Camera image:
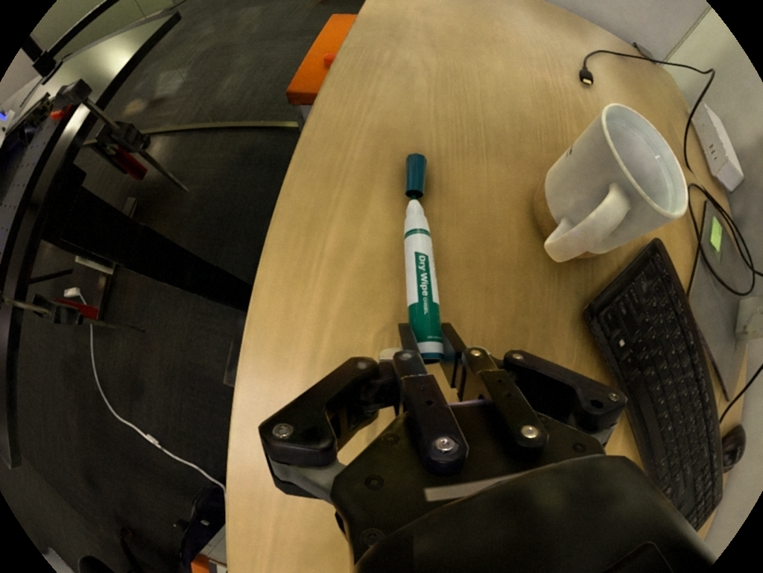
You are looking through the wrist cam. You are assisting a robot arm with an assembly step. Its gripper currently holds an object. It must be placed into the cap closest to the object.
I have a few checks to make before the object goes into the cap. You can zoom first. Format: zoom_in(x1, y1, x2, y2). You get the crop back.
zoom_in(360, 160, 460, 260)
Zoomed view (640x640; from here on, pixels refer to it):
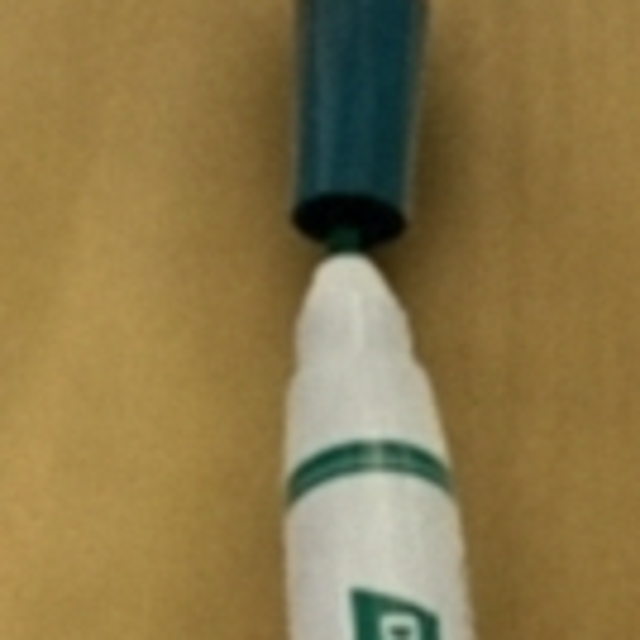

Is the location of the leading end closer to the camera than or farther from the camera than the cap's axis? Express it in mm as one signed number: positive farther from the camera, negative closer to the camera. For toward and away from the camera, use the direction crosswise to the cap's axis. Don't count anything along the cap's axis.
-9.8

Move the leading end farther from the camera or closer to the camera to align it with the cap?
Farther

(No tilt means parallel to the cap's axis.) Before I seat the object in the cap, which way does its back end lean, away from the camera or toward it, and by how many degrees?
Toward the camera, by 13.6 degrees.

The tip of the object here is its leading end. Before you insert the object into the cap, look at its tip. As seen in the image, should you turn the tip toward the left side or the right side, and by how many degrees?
The right side, 7.2 degrees

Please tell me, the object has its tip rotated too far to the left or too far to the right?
Too far to the left.

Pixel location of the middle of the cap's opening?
[348, 221]

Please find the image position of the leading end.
[339, 232]

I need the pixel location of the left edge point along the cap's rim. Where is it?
[294, 217]

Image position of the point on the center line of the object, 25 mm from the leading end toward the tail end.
[357, 399]

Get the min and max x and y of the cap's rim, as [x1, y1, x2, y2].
[294, 193, 401, 247]

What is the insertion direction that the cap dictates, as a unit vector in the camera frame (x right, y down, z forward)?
[0.10, -0.97, 0.22]

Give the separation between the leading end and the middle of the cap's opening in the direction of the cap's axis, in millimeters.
7.4

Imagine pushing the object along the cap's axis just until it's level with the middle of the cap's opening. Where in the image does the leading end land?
[343, 179]
